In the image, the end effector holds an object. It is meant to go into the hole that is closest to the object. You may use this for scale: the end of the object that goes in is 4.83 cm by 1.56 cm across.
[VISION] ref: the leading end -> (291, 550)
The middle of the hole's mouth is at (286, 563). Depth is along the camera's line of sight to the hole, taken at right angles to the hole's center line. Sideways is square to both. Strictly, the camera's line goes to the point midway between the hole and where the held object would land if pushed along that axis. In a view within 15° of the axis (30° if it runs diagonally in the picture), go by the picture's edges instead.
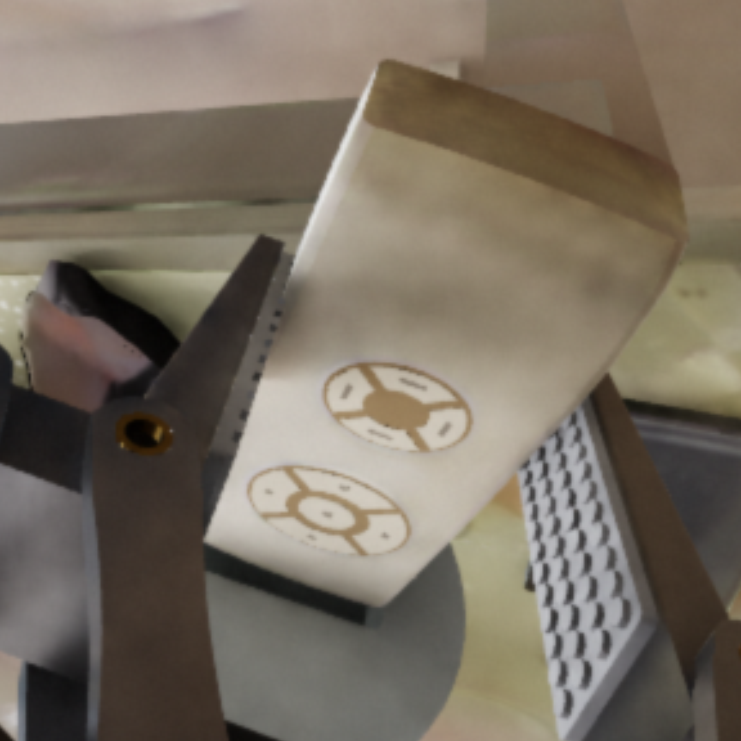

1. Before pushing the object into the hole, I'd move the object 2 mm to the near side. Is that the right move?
Not yet. Swing the object's tail end 3° left and 6° to the far side, pivoting on its leading end. Then make that move, and slide it straight in.

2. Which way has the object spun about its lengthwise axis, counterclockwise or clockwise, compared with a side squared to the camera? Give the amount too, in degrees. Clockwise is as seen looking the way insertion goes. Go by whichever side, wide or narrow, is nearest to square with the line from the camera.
Counterclockwise, 16°

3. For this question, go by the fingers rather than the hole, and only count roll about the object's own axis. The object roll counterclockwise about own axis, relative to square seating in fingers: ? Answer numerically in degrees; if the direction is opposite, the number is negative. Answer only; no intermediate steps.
0

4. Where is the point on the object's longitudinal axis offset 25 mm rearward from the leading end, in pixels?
(319, 502)

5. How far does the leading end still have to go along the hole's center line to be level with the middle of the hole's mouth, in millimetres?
3 mm

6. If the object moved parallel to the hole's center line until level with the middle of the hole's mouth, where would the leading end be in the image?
(288, 556)

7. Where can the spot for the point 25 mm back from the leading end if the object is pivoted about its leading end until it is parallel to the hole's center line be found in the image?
(319, 489)

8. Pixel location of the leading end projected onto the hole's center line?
(289, 557)
